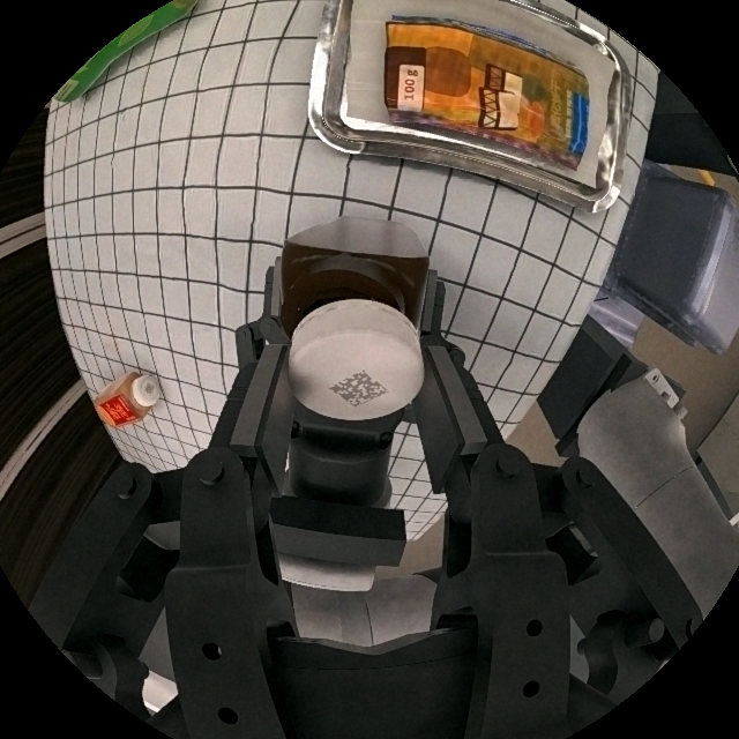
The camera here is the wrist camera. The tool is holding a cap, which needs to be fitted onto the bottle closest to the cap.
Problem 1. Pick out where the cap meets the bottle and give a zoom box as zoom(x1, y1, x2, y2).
zoom(230, 190, 480, 440)
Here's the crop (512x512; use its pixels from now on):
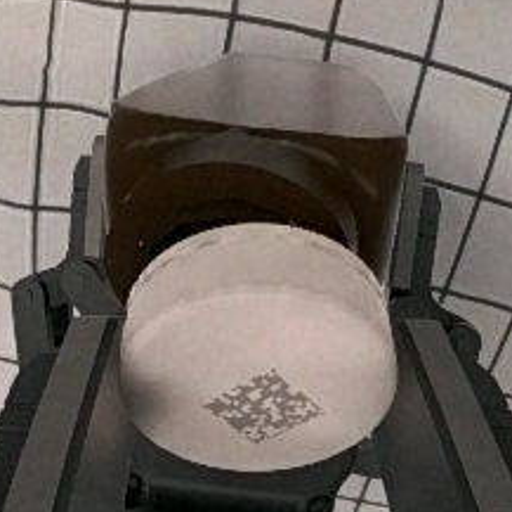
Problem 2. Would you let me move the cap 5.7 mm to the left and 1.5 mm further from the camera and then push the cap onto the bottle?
Not yet. Swing the cap's tail end 9° to the left and 12° nearer to the camera, pivoting on its leading end. Then make that move, and guide it straight on.
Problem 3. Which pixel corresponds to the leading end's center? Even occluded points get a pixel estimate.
[256, 331]
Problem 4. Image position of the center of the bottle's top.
[224, 307]
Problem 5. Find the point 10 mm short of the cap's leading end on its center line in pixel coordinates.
[257, 383]
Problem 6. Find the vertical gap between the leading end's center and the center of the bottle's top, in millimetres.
7.1
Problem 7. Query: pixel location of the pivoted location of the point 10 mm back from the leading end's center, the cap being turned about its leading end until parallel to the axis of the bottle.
[249, 370]
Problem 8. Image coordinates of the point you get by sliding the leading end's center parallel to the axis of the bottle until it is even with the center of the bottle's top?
[261, 307]
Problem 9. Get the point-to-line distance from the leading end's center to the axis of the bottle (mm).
5.9
